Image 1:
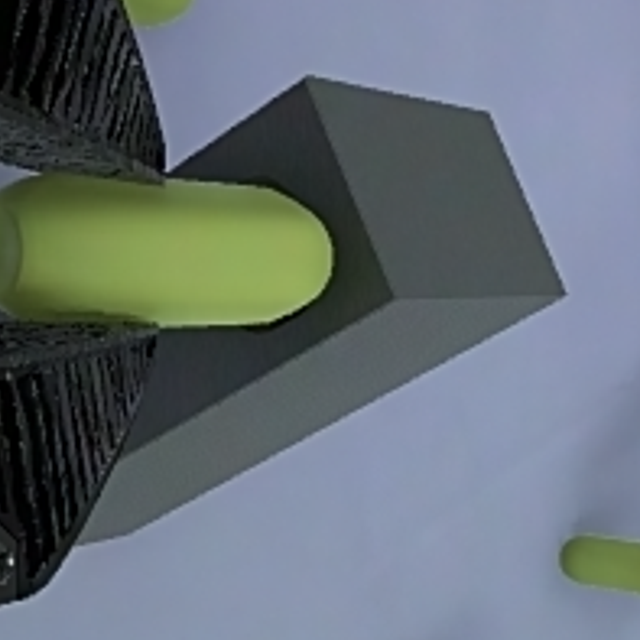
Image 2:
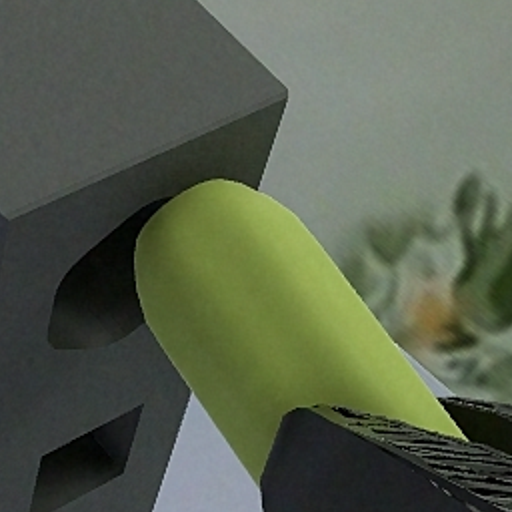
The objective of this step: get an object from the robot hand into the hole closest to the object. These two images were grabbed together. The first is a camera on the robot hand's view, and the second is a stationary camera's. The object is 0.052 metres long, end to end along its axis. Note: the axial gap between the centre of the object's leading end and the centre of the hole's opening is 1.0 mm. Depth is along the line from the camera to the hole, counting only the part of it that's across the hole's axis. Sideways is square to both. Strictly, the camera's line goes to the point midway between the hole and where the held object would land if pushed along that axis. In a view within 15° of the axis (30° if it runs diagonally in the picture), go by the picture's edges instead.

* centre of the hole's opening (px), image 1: (259, 254)
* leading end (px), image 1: (304, 256)
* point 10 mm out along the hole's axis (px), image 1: (215, 253)
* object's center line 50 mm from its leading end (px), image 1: (8, 249)
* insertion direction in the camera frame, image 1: [0.41, -0.07, 0.91]
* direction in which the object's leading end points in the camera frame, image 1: [0.52, -0.05, 0.85]
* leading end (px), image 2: (183, 216)
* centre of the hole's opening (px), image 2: (133, 275)
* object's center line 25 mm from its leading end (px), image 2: (306, 388)
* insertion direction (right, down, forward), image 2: [-0.56, -0.69, 0.46]
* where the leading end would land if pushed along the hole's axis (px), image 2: (178, 211)
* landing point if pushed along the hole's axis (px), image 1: (308, 256)

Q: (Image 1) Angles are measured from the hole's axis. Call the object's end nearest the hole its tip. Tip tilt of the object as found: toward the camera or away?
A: As found, the tip is tilted 7° toward the camera.

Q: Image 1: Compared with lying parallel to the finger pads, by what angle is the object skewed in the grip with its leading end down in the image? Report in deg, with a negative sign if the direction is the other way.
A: -2

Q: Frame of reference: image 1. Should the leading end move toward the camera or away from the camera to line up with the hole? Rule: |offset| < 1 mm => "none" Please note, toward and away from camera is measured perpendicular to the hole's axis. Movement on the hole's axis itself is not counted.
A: away
